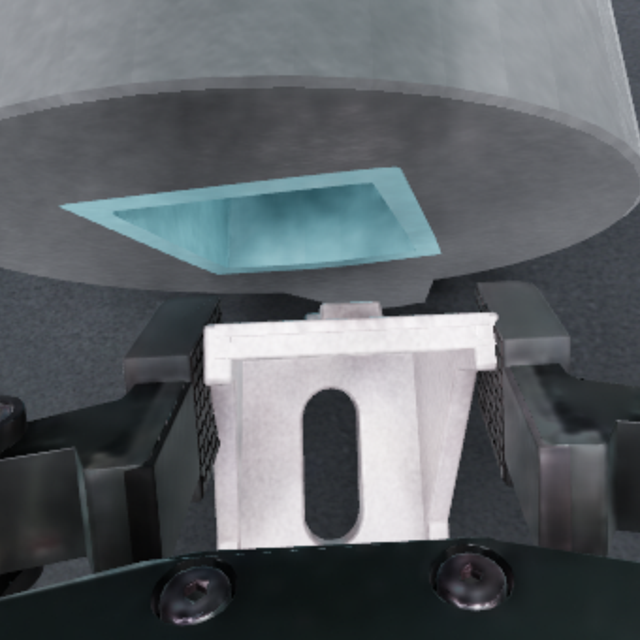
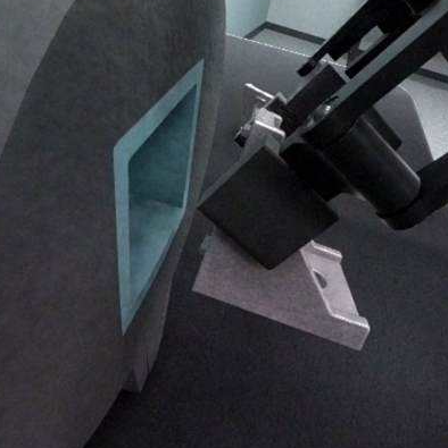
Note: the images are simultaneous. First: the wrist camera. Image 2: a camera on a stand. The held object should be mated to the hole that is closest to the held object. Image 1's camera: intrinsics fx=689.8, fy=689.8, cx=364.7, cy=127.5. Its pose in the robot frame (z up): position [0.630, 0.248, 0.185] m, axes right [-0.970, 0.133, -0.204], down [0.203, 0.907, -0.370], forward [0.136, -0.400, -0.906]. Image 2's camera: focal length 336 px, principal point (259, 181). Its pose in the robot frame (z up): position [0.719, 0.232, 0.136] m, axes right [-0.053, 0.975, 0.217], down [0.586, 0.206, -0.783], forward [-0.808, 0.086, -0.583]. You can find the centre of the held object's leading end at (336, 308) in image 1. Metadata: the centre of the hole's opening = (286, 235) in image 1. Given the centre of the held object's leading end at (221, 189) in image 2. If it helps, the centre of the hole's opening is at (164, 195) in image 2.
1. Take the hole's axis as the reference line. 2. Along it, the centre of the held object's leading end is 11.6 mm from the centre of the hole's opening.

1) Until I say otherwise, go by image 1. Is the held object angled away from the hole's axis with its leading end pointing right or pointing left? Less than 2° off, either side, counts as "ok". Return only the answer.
ok
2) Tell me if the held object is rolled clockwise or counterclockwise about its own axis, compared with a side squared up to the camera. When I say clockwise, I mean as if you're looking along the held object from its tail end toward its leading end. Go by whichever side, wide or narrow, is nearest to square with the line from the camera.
Clockwise
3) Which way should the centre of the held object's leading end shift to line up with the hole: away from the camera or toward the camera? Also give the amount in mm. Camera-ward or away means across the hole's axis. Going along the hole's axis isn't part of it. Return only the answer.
Away, 2.0 mm
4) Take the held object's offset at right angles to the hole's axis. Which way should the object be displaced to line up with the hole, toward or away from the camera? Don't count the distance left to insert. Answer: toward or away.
away
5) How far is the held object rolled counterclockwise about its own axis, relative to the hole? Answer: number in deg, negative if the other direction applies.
-20
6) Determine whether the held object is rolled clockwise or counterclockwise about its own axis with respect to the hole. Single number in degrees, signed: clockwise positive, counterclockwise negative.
20
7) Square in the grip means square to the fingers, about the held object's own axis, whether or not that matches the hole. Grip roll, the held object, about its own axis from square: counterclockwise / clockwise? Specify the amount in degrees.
Clockwise, 9°
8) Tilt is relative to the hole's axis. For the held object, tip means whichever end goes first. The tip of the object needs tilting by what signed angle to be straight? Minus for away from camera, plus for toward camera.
-6°
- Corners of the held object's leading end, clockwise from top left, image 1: (303, 314), (319, 303), (382, 300), (349, 312)
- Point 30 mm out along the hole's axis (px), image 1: (287, 448)
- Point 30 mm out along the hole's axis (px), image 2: (291, 228)
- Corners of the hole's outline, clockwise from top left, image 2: (197, 81), (182, 212), (130, 315), (127, 159)
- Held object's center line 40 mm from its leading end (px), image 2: (369, 243)
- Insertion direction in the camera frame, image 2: [-0.97, -0.26, -0.01]
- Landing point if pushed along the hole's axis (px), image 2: (175, 177)
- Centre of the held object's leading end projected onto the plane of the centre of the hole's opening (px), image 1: (334, 230)
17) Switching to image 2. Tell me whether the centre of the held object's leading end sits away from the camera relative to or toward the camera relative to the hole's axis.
Away
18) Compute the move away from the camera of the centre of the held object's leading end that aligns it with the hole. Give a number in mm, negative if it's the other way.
-5.9
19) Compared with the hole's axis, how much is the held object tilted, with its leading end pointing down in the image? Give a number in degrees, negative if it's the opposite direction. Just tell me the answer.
-5
